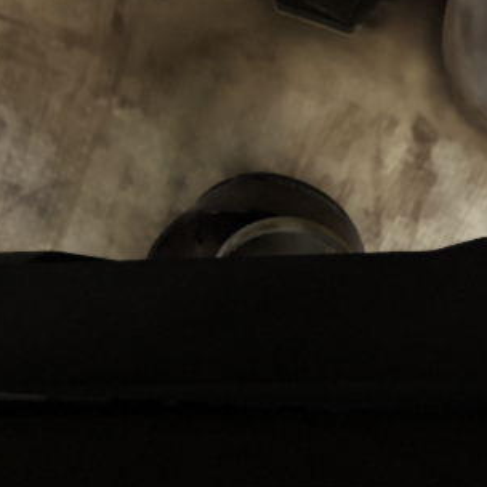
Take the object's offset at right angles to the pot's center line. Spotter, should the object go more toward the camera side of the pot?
No
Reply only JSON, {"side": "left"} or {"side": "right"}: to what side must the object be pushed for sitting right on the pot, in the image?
{"side": "left"}
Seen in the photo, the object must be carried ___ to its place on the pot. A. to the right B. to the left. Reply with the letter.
B
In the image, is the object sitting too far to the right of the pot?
Yes
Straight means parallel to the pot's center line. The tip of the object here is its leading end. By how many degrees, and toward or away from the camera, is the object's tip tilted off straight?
10 degrees, toward the camera.
